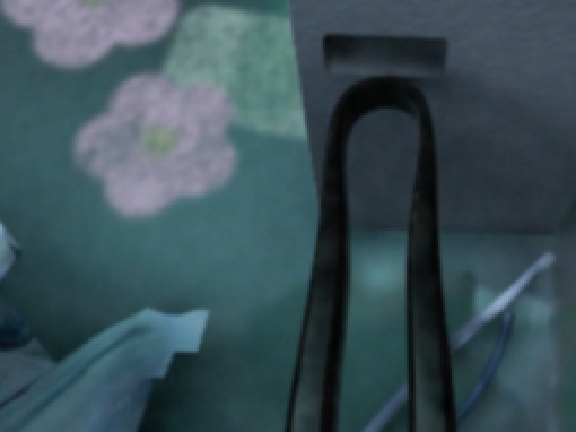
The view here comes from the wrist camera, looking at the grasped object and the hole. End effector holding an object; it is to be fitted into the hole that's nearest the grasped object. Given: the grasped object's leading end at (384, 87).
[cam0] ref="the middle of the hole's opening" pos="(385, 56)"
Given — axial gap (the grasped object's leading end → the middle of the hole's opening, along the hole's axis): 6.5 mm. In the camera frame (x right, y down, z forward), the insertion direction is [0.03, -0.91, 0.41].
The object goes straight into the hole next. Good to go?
No. Turn the object 7 degrees clockwise, as seen from its back end. Then slide it straight in.

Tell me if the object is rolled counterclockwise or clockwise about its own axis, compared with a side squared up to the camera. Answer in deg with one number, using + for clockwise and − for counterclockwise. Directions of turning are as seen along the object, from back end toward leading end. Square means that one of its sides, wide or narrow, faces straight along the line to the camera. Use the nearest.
-7
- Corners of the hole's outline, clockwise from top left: (321, 34), (449, 38), (443, 77), (325, 73)
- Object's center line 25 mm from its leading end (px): (379, 224)
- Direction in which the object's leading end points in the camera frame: [0.03, -0.91, 0.41]
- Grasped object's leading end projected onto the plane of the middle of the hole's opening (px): (385, 55)
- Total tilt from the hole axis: 0 degrees
